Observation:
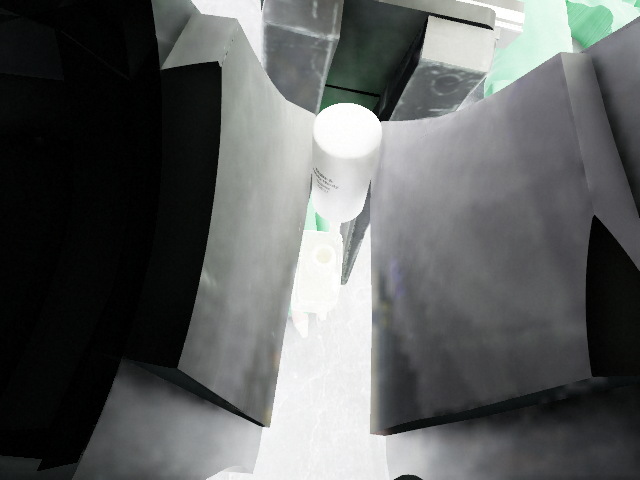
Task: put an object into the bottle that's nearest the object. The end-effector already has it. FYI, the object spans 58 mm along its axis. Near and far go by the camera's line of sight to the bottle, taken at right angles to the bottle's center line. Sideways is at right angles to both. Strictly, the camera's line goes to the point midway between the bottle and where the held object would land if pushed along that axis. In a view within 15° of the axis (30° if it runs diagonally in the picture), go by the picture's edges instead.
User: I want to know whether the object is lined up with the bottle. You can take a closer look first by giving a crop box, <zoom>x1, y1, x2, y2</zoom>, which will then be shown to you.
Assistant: <zoom>280, 190, 390, 300</zoom>
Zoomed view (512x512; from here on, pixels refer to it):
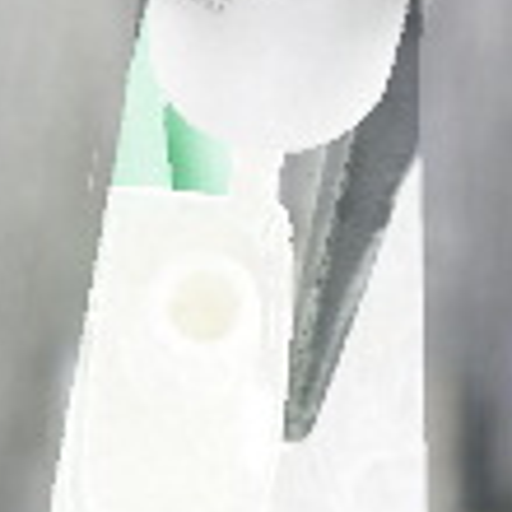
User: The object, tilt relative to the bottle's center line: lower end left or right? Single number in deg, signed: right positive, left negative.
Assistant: 7
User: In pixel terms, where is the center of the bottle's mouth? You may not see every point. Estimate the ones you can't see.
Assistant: (204, 305)
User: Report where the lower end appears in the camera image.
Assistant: (248, 218)
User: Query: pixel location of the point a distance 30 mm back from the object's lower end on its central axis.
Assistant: (274, 20)
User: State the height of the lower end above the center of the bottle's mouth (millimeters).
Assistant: 21.4 mm
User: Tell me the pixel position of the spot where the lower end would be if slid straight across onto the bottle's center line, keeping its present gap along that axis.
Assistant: (247, 213)
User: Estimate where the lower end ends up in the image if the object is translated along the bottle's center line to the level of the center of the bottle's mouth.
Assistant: (204, 308)
